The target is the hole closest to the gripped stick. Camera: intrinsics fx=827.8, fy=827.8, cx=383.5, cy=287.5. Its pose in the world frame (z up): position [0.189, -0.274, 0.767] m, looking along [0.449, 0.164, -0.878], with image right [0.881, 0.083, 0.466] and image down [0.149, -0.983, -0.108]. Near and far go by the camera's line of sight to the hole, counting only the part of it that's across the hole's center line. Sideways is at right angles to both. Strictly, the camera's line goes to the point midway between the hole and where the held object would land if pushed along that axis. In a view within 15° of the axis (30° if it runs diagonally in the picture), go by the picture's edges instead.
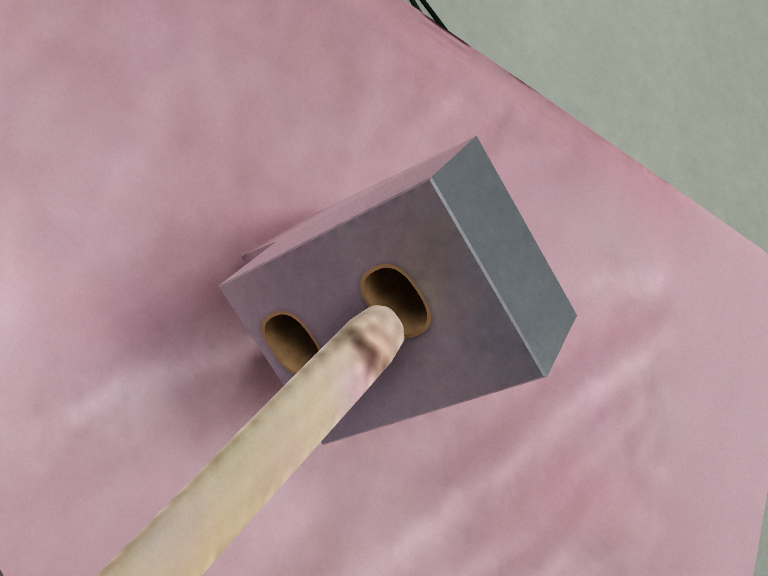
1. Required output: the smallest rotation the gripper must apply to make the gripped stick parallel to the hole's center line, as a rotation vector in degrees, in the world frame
[-11, 10, -3]

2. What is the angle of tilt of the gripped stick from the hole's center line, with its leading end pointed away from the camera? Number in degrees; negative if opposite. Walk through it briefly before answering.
If it were straight, the gripped stick would be seen about 38° from end-on
It's seen about 54° from end-on
Its back end leans 54 - 38 = 16° away from the camera, so its leading end points toward the camera
=> -16

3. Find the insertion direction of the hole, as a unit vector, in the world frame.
[0.66, 0.60, -0.46]

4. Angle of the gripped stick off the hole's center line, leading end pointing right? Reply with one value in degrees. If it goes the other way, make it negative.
+2

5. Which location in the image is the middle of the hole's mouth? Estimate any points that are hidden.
(395, 301)

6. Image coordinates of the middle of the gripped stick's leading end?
(390, 319)

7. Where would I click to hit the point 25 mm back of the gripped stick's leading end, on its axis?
(332, 381)

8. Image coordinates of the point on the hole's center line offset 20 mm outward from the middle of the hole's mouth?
(361, 340)

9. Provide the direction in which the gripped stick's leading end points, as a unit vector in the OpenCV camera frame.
[0.56, -0.57, 0.61]

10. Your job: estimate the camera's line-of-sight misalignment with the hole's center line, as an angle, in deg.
37°

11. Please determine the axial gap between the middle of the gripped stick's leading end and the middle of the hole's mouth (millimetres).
2.4 mm

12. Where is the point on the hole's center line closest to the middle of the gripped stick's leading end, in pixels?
(391, 306)

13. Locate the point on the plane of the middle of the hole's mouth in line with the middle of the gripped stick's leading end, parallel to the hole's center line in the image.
(394, 314)

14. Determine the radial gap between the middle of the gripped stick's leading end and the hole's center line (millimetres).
4.0 mm

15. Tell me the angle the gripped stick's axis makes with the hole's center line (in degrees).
16°
